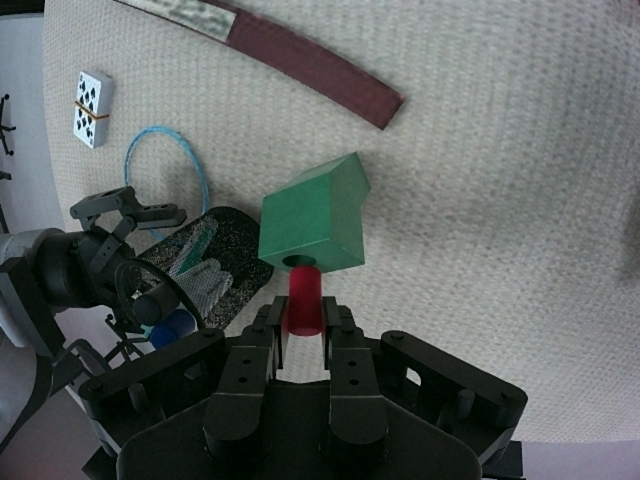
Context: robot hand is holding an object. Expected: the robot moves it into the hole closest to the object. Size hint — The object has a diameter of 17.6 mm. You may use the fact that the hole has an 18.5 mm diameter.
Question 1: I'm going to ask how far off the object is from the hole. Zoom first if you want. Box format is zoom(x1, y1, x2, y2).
zoom(260, 220, 390, 350)
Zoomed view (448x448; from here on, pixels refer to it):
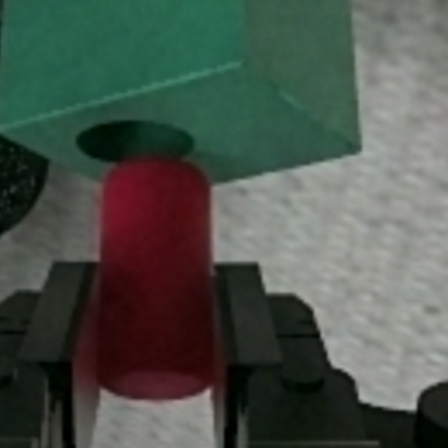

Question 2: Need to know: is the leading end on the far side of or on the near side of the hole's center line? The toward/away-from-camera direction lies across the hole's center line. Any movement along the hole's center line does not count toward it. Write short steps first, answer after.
Leading end at (156, 180), hole at (135, 144)
Gap along the axis ≈ 3.0 mm
Pushed straight in, it lands at (156, 162)
Its miss has a component of 18.4 px to the far side
Scale that way ≈ 2.3 px/mm
Offset = 18.4 / 2.3 = 8.0 mm
Final answer: Far side

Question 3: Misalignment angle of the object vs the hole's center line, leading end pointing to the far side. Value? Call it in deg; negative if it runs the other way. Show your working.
If it were straight, the object would be seen about 70° from end-on
It's seen about 61° from end-on
Its tail end leans 70 - 61 = 9° to the near side, so its leading end points to the far side
Final answer: +9
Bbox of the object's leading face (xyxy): [102, 152, 210, 205]
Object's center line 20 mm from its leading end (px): (156, 294)
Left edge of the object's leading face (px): (102, 179)
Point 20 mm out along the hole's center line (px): (133, 269)
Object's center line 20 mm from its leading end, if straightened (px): (155, 301)
